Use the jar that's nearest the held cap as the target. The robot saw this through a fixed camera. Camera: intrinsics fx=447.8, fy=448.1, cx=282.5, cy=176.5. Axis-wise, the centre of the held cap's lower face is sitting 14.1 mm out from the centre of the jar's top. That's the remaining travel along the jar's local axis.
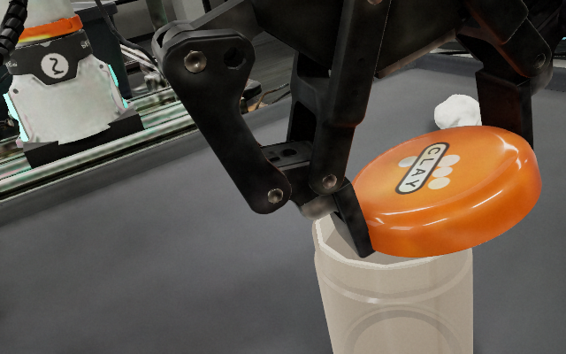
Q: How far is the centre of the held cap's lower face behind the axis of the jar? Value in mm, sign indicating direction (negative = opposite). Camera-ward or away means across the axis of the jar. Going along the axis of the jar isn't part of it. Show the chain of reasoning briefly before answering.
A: Bottom at (440, 198), jar at (387, 219)
Gap along the axis ≈ 14.1 mm
Pushed straight on, it lands at (441, 227)
Its miss has a component of 10.4 px toward the viewer
Scale that way ≈ 1.33 px/mm
Offset = 10.4 / 1.33 = 7.8 mm
Final answer: -7.8

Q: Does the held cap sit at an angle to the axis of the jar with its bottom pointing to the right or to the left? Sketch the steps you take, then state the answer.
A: Bottom at (440, 198)
10 mm back along its center line: (432, 178)
If it were straight, that would be at (439, 177)
The difference has a component of 6.4 px to the left
At about 2.68 px/mm, that's 6.4 / 2.68 = 2.4 mm
Its rear end leans asin(2.4 / 10) = 14° that way, so its bottom points to the right
Final answer: right

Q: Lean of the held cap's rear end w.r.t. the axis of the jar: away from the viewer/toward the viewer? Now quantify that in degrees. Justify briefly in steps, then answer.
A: Bottom at (440, 198)
10 mm back along its center line: (432, 178)
If it were straight, that would be at (439, 177)
The difference has a component of 0.1 px away from the viewer
At about 1.25 px/mm, that's 0.1 / 1.25 = 0.1 mm
Its rear end leans asin(0.1 / 10) = 1° that way, so its bottom points toward the viewer
Final answer: 1° away
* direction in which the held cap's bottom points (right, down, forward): [0.42, 0.83, 0.36]
